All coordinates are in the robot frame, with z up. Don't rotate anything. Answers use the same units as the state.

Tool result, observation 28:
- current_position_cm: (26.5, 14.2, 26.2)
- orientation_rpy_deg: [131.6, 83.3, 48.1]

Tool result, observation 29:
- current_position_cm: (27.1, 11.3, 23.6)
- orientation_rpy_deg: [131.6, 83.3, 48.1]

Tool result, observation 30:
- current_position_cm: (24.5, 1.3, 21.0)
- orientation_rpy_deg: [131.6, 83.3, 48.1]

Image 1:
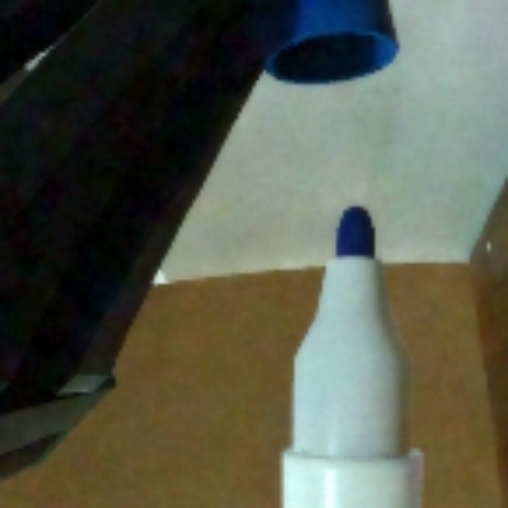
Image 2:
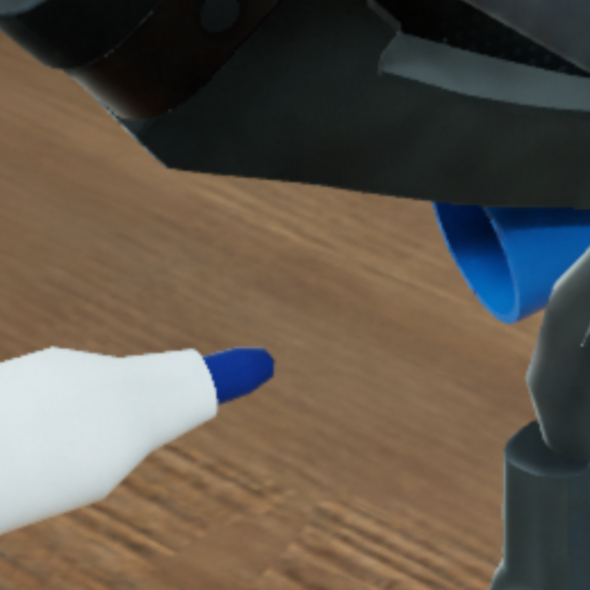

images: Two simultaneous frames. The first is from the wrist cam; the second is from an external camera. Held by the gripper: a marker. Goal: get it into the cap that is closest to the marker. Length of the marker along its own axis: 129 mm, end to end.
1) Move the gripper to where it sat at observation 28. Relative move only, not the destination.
(2.0, 12.9, 5.2)
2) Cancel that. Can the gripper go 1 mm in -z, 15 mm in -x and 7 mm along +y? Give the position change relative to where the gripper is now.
(-1.5, 0.7, -0.1)
